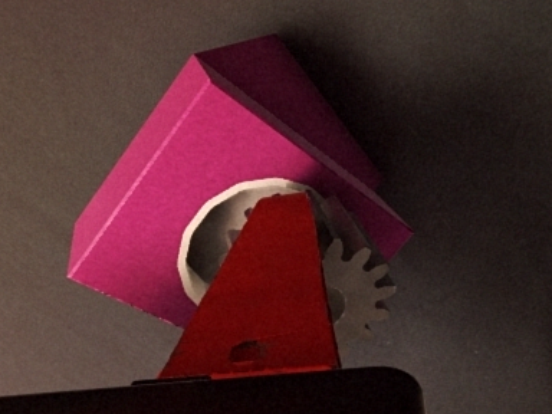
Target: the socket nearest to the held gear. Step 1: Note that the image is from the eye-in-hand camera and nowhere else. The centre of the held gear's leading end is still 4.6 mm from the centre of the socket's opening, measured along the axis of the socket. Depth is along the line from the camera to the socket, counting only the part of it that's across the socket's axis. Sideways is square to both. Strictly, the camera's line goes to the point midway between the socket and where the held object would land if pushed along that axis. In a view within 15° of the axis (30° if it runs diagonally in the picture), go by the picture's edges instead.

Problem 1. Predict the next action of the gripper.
Swing the held gear's tail end 3 deg right and 4 deg closer to the camera, pivoting on its leading end. Move the held gear 7.8 mm left. Then slide it straight in.
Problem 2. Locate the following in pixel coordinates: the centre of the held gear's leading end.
(291, 253)
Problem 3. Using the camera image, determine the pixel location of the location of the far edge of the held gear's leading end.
(314, 300)
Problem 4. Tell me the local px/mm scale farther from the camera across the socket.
2.8
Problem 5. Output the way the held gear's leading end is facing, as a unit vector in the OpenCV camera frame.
[-0.25, -0.54, 0.80]
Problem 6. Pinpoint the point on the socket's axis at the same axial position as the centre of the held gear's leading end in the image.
(267, 265)
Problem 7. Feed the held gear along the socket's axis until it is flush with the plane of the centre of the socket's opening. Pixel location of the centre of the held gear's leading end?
(287, 245)
